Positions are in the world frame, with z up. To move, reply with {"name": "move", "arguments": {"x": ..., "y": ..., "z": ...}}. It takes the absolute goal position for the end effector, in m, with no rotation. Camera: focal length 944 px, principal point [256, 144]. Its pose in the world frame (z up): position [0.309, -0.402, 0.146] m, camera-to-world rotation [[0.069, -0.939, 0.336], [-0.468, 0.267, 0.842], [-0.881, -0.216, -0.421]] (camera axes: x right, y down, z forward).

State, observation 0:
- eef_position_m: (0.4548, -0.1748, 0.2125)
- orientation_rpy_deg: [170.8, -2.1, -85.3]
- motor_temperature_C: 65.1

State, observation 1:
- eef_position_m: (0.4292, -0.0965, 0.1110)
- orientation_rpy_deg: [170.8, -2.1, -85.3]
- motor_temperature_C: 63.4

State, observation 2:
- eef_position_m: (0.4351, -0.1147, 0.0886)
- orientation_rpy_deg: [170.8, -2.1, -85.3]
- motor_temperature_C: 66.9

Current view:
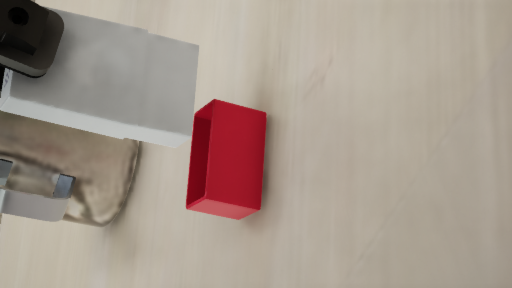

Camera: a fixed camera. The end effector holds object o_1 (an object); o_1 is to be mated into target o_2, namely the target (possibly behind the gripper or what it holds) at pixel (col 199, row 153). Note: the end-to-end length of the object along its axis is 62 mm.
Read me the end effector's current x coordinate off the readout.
0.4351
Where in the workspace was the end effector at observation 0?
(0.4548, -0.1748, 0.2125)
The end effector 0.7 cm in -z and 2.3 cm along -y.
{"name": "move", "arguments": {"x": 0.4351, "y": -0.1377, "z": 0.0816}}
